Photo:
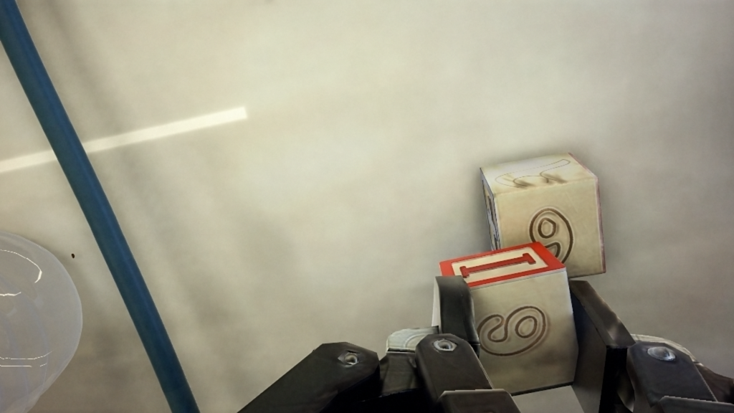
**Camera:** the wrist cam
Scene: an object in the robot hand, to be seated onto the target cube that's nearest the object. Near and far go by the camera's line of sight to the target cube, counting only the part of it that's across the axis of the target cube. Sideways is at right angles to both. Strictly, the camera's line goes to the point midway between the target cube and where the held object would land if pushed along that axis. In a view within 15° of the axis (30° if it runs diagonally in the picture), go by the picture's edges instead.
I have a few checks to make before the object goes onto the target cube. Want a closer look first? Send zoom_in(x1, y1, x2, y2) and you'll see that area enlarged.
zoom_in(334, 13, 734, 413)
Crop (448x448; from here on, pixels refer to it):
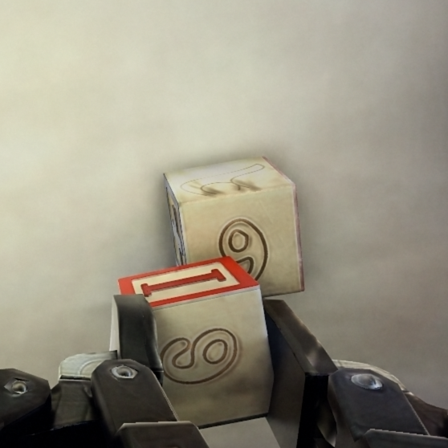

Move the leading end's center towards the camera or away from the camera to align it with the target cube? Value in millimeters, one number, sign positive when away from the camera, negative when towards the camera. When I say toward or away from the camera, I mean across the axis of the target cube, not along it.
-9

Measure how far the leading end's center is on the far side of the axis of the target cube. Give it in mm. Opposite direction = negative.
9

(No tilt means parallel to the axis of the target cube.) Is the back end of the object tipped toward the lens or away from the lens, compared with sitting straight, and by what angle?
Toward the lens, 7°

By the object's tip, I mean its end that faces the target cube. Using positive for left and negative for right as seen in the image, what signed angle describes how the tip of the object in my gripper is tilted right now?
4°

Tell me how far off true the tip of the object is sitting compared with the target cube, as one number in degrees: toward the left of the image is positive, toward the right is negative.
4°

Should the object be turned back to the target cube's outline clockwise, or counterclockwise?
clockwise

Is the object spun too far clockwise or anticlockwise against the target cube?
anticlockwise

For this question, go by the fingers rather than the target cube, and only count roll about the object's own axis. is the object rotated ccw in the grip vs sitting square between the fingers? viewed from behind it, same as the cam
yes
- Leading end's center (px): x=183, y=322
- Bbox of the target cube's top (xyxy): [177, 183, 305, 309]
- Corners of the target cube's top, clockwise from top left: x=177, y=203, x=297, y=183, x=305, y=292, x=191, y=309
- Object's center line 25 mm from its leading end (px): x=201, y=356
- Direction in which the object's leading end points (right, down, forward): [0.04, -0.16, 0.99]
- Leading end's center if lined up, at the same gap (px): x=248, y=256
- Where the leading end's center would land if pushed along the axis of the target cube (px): x=179, y=312
